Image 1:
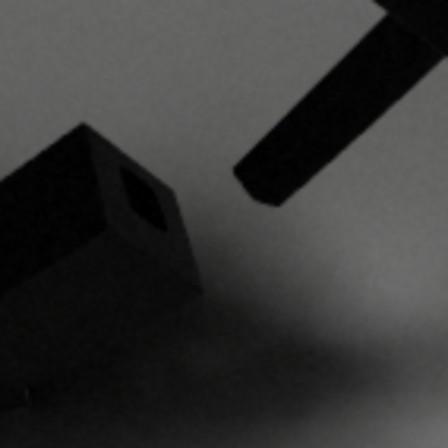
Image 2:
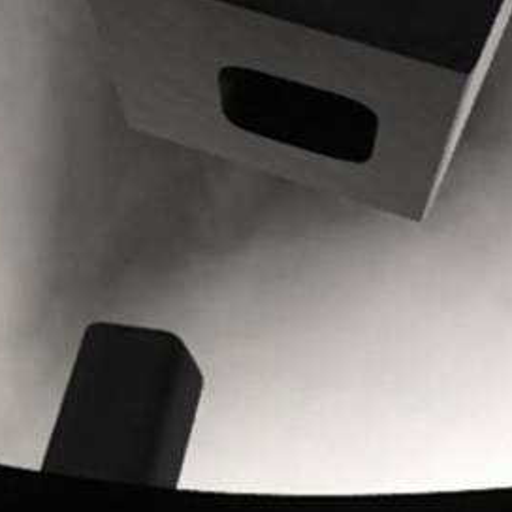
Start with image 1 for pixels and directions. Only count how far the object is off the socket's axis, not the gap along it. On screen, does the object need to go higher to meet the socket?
Yes
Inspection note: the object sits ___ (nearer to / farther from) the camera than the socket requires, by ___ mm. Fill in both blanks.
Farther from, 3.2 mm
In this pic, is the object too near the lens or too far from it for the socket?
Too far
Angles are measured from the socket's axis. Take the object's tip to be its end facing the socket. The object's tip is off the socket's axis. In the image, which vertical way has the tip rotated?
Down
